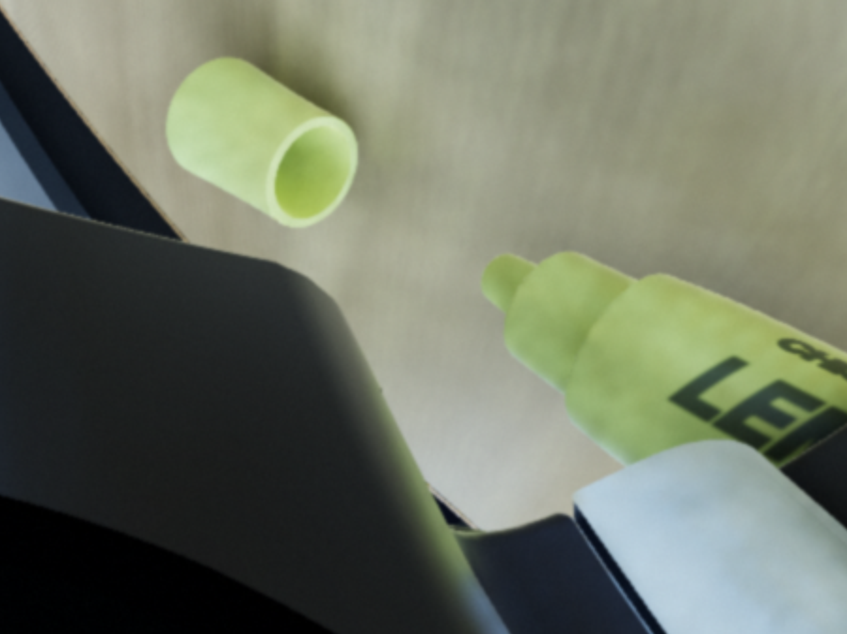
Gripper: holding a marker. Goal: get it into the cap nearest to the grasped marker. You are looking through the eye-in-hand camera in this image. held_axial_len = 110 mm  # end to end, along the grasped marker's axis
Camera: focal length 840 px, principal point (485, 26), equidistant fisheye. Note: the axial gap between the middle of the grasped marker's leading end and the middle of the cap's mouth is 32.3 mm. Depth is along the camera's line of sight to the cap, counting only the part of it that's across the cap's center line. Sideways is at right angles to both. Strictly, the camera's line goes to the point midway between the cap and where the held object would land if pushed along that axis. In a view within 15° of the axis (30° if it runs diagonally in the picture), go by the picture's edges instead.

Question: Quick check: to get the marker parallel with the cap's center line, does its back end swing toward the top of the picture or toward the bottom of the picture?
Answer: Up
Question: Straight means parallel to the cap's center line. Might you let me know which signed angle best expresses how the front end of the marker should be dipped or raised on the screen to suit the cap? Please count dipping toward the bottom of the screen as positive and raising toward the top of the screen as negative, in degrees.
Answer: +3.7°
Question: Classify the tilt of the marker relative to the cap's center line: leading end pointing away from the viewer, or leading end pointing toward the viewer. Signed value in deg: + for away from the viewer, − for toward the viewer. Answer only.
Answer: 9.2
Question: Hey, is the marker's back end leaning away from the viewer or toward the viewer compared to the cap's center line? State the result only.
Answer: Toward
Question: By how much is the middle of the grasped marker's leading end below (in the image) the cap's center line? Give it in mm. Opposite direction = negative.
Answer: 0.0
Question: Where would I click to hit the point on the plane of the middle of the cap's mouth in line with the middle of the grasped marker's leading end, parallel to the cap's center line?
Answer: (289, 158)
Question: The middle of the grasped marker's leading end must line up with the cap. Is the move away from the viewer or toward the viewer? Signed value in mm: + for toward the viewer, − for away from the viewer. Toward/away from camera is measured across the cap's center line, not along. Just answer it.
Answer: -5.4
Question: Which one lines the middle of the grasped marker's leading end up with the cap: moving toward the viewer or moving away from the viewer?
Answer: Away
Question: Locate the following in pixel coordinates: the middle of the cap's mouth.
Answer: (314, 173)
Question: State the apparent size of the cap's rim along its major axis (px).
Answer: 98 px
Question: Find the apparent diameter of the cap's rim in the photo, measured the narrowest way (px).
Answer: 67 px
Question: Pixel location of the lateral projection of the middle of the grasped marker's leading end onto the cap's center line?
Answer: (507, 278)
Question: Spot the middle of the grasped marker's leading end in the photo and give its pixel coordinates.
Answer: (486, 267)
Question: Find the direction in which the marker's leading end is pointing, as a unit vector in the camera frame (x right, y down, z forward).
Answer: [-0.66, -0.23, 0.71]
